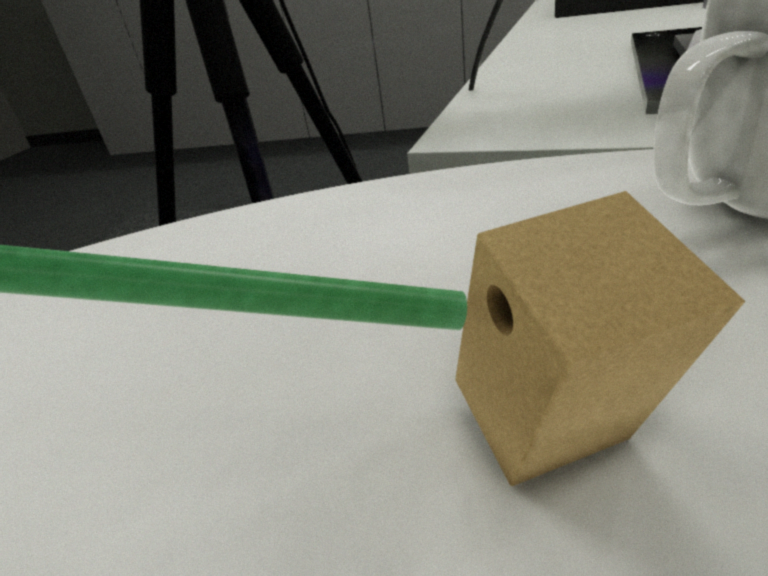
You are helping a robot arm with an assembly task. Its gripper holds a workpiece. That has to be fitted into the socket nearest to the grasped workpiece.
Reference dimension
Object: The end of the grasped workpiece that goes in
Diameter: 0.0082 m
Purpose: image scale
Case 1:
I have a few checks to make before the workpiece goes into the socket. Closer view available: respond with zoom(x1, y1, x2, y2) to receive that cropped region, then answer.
zoom(310, 180, 610, 480)
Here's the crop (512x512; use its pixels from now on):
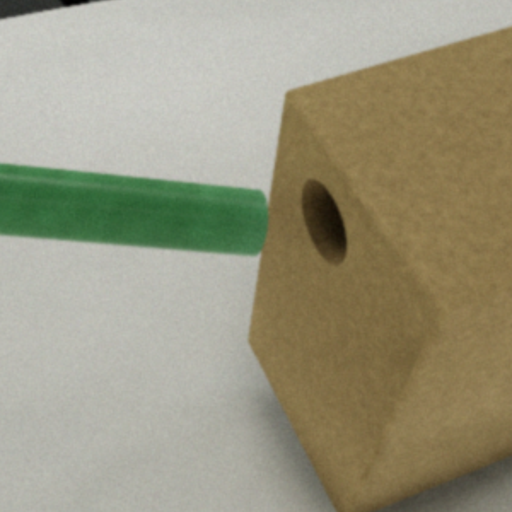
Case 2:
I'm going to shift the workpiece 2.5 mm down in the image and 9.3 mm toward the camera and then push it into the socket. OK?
No. That move goes the wrong way. Tilt the workpiece's back end 21° down in the image and 4° away from the camera, pivoting on its leading end. Shift the workpiece 2.5 mm down in the image and 9.3 mm away from the camera. Then slide it straight in.
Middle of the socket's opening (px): (323, 222)
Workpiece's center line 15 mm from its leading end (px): (132, 212)
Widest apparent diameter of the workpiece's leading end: 67 px
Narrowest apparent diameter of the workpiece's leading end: 24 px
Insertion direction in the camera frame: [0.94, -0.28, 0.19]
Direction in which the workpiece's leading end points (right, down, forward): [0.97, 0.09, 0.20]
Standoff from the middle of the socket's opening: 12.0 mm
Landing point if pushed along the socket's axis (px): (345, 194)
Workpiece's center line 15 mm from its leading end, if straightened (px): (137, 260)
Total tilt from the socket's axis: 22°
